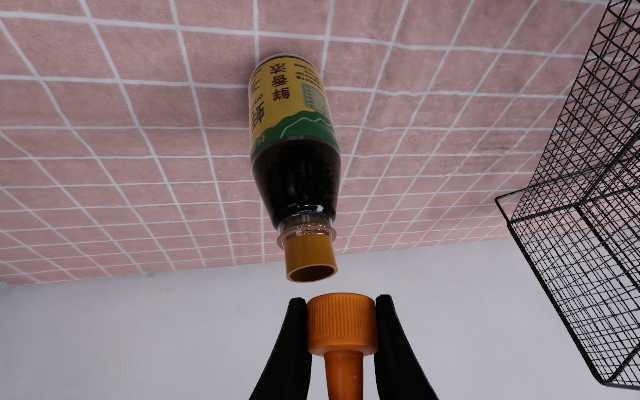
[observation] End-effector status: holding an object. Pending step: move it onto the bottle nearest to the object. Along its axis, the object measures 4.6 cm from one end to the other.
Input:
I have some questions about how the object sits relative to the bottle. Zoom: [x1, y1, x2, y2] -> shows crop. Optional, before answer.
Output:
[190, 180, 410, 400]
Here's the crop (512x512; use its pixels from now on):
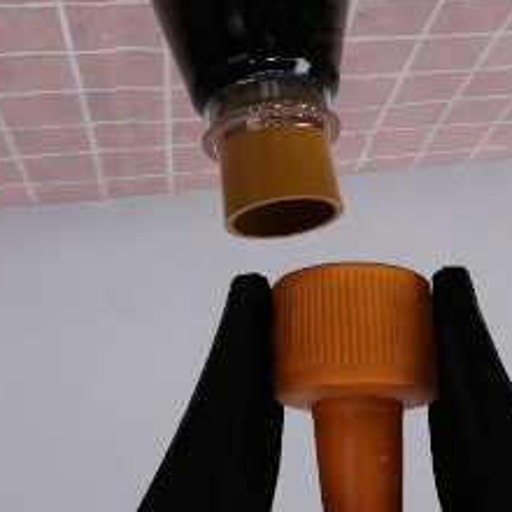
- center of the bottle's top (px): (284,218)
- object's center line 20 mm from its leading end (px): (355,402)
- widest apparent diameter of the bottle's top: 121 px
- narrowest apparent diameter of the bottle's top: 40 px
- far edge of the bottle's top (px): (289,237)
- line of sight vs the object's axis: 72 degrees
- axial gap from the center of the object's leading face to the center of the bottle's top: 0.016 m
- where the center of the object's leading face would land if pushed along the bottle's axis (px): (336,210)
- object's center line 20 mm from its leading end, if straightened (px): (372,402)
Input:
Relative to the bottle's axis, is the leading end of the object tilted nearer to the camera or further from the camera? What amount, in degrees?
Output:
5 degrees further
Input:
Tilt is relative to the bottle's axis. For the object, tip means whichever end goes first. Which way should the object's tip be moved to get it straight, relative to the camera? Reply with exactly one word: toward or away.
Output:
toward
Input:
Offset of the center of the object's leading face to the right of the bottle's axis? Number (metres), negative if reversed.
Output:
0.011
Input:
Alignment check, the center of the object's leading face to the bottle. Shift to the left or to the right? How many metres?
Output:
0.011 m left
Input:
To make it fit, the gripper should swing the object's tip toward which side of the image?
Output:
Left
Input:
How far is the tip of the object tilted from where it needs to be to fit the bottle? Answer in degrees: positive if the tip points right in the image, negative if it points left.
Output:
+8°
